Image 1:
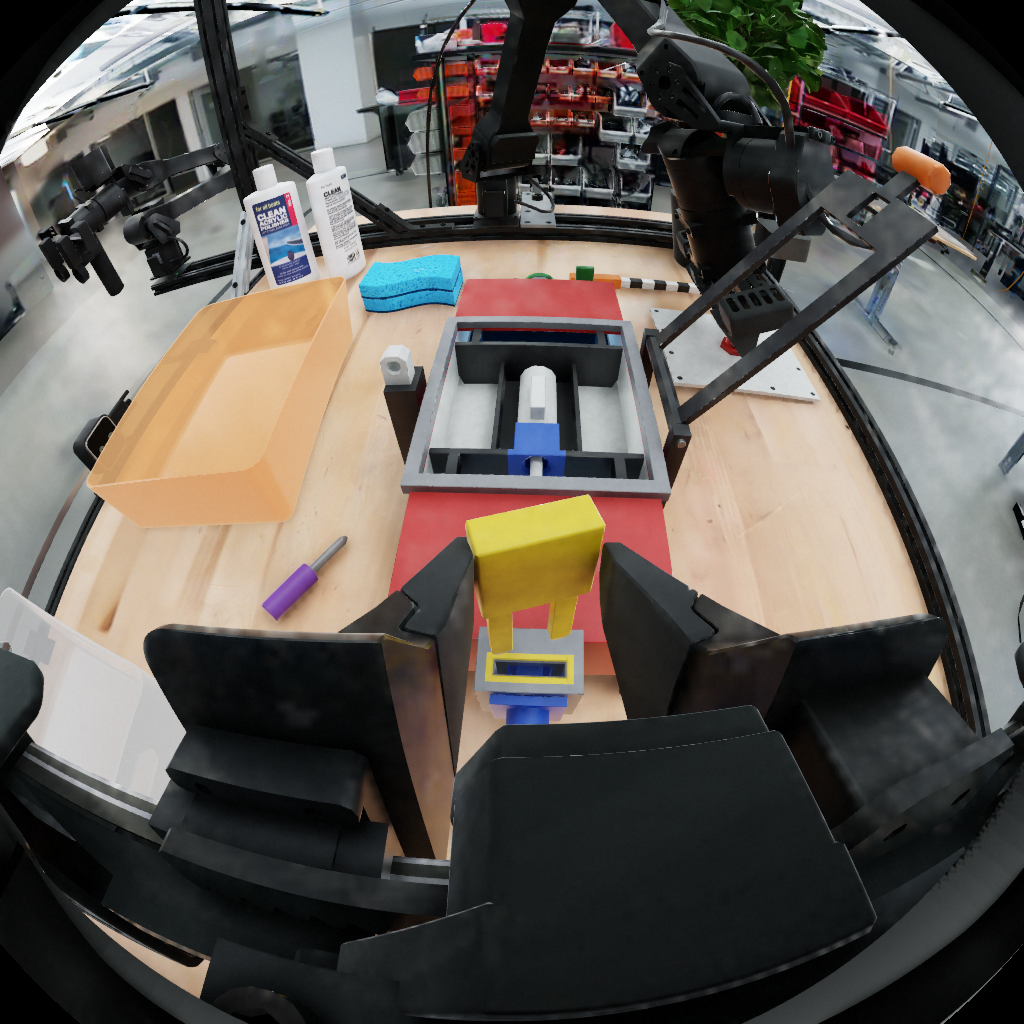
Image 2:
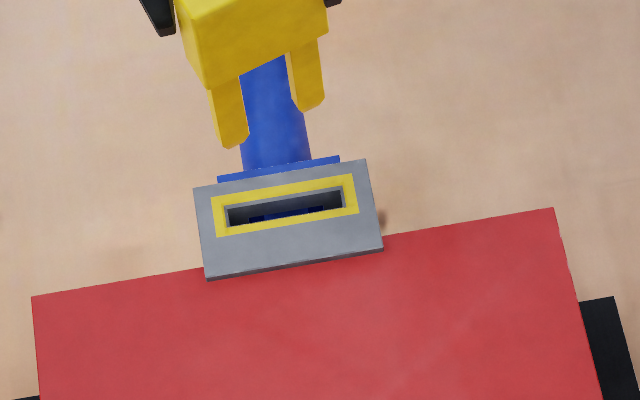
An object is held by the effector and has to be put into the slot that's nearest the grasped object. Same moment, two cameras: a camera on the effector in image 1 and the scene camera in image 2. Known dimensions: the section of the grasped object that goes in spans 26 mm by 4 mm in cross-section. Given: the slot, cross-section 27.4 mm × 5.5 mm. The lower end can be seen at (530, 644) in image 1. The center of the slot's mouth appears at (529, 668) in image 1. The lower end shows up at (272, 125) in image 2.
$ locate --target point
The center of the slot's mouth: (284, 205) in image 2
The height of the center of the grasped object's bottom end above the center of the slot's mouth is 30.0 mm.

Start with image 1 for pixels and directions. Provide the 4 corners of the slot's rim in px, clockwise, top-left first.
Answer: (493, 658), (566, 661), (566, 677), (492, 674)
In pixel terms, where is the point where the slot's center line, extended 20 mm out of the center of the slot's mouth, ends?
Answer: (530, 652)
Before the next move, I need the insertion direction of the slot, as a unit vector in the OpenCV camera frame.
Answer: [0.02, 0.58, 0.82]
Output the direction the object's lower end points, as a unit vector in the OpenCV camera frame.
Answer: [0.01, 0.67, 0.74]
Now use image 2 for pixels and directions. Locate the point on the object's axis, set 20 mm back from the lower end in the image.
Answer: (264, 77)
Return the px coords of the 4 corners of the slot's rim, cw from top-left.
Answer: (223, 204), (341, 184), (345, 206), (226, 226)
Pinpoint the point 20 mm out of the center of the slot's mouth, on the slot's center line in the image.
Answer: (275, 153)
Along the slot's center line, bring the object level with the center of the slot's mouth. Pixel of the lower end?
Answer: (285, 204)
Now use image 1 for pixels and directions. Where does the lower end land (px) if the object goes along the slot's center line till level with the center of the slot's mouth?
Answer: (529, 668)
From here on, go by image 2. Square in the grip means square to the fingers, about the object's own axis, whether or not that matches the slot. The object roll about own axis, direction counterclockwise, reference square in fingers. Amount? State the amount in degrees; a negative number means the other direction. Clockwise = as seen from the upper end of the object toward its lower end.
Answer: 15
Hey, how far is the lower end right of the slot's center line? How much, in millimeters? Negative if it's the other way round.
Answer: 0.3
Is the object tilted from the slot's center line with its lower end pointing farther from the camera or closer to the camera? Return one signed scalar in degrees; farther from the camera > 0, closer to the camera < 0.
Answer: 7
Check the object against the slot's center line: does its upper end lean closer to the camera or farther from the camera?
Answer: closer
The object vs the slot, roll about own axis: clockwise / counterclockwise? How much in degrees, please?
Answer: 19° counterclockwise
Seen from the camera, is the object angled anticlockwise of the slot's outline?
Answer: Yes
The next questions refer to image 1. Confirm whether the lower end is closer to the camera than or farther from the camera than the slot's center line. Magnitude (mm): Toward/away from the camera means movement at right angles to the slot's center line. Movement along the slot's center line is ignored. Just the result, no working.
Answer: 0.3 mm closer
